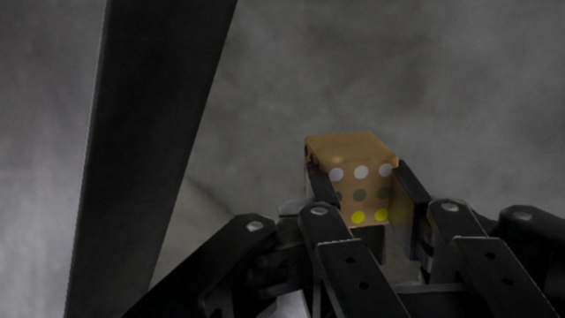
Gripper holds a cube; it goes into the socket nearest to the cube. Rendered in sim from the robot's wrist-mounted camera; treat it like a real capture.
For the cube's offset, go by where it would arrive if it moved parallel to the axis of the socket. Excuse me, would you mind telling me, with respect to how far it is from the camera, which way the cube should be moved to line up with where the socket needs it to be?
Farther from the camera
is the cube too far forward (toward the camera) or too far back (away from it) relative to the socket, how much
too far forward, 2.3 mm
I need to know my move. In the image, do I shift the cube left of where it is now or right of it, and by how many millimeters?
Right of it, 1.8 mm
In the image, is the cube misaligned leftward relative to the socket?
Yes
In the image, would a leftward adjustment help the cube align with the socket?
No
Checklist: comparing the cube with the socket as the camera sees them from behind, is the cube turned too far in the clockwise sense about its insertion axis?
No
